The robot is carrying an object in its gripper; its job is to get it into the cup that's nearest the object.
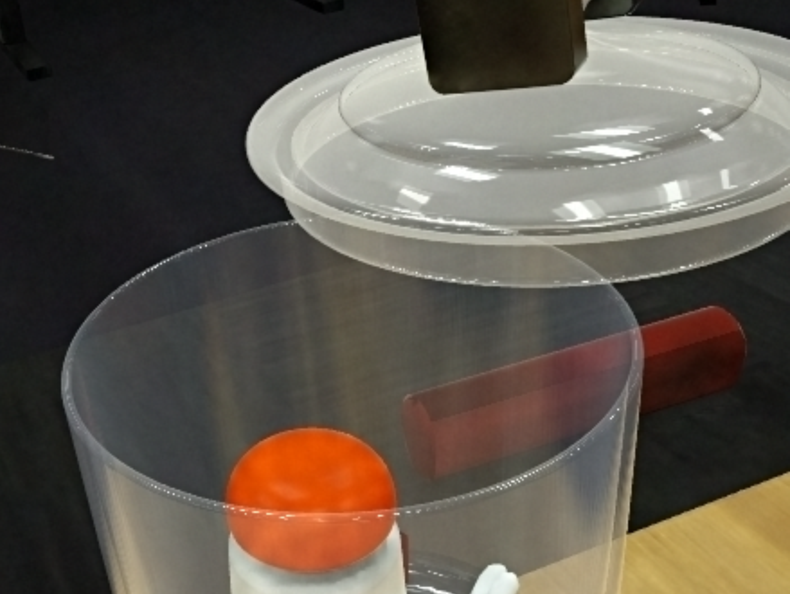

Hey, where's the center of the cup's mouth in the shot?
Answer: (341, 334)

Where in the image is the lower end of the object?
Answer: (540, 167)

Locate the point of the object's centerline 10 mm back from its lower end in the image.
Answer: (539, 108)

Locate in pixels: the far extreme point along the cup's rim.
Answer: (355, 216)

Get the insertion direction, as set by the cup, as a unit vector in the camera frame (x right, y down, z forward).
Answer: [0.12, 0.87, 0.47]

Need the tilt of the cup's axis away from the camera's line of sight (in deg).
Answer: 59

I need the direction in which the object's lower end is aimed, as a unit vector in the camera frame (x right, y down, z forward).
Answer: [0.14, 0.88, 0.46]

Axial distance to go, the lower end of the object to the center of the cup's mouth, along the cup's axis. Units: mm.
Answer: 16.8 mm

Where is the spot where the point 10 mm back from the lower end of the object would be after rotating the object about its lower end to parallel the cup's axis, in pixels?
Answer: (540, 109)

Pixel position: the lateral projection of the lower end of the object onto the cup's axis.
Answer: (334, 238)

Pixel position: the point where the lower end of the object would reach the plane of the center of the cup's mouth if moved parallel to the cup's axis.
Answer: (538, 259)

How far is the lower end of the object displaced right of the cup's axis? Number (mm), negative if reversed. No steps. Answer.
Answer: +31.9

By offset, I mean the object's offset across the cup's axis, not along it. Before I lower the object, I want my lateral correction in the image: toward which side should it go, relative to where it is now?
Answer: The left.

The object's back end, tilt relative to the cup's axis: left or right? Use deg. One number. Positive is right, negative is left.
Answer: -1

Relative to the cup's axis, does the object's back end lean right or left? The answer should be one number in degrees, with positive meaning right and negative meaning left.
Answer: -1

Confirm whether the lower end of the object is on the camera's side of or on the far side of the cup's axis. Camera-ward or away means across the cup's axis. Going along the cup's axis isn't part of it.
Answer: far side

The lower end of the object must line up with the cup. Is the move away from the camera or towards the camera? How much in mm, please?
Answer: 23.1 mm towards
